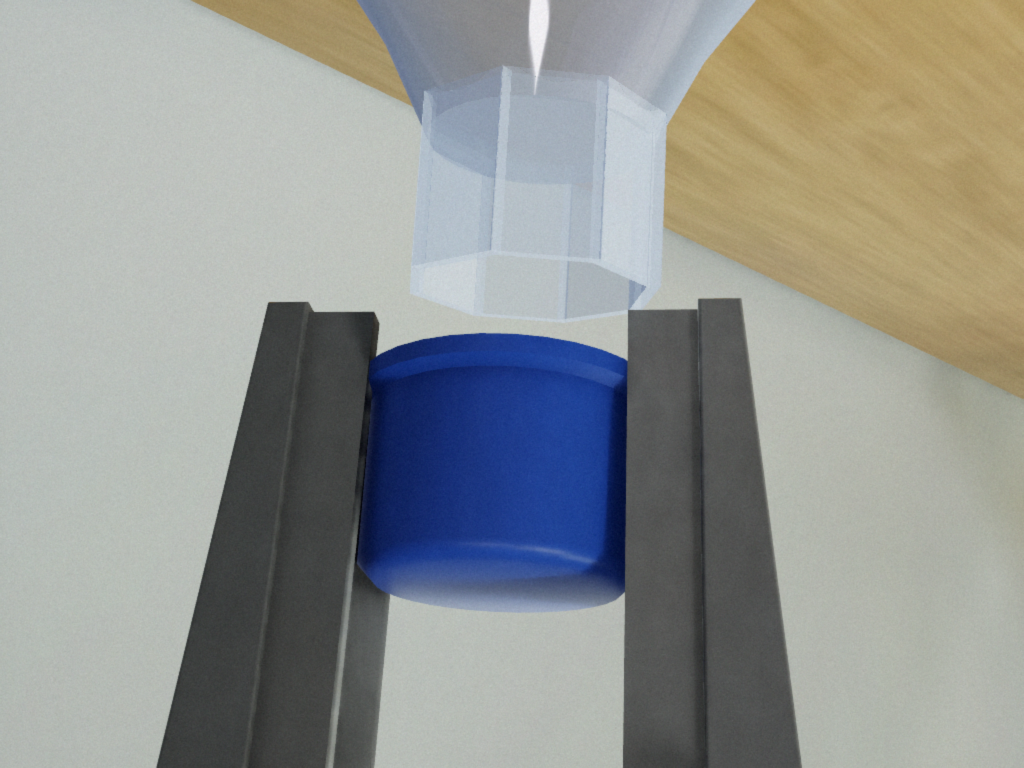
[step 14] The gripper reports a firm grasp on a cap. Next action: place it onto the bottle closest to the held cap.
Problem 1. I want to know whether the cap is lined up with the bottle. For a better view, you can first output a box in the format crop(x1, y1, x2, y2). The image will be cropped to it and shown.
crop(270, 130, 880, 740)
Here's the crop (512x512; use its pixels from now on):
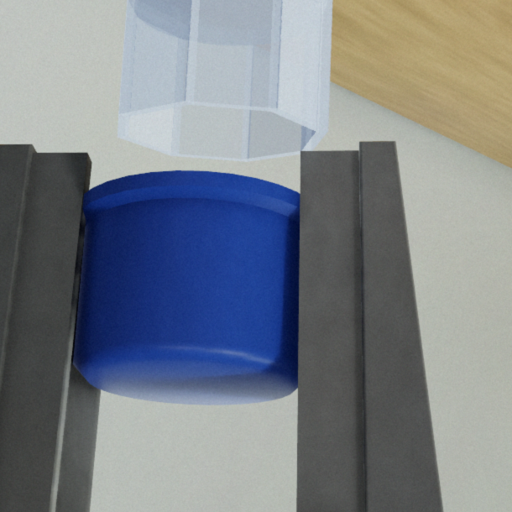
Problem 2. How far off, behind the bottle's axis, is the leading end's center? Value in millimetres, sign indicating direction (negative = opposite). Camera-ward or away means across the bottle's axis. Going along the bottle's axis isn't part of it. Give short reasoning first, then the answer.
Leading end at (199, 219), bottle at (218, 134)
Gap along the axis ≈ 8.9 mm
Pushed straight on, it lands at (202, 157)
Its miss has a component of 23.5 px away from the viewer
Scale that way ≈ 1.97 px/mm
Offset = 23.5 / 1.97 = 11.9 mm
So: 11.9
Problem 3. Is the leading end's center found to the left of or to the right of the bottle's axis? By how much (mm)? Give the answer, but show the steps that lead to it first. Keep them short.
Leading end at (199, 219), bottle at (218, 134)
Gap along the axis ≈ 8.9 mm
Pushed straight on, it lands at (202, 157)
Its miss has a component of 14.3 px to the left
Scale that way ≈ 7.47 px/mm
Offset = 14.3 / 7.47 = 1.9 mm
So: 1.9 mm left
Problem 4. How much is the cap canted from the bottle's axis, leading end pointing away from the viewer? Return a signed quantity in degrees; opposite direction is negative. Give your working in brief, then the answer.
If it were straight, the cap would be seen about 79° from end-on
It's seen about 69° from end-on
Its tail end leans 79 - 69 = 10° toward the viewer, so its leading end points away from the viewer
So: 10
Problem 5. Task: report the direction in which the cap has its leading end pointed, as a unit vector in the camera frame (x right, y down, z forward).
[0.04, -0.93, 0.36]
